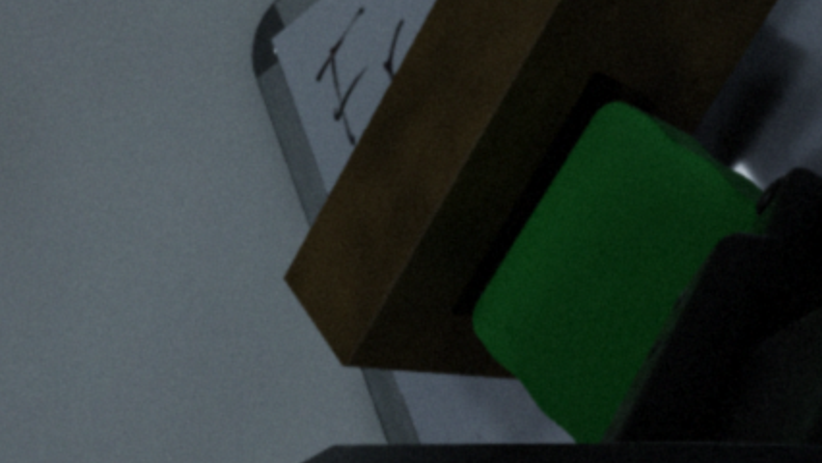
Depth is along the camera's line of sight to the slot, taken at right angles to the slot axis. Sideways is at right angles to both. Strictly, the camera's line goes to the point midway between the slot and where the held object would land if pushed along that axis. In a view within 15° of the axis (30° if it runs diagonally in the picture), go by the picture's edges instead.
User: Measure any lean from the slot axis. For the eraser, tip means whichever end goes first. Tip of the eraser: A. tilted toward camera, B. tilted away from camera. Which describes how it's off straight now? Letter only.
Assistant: A
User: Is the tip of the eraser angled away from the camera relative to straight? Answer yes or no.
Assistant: no
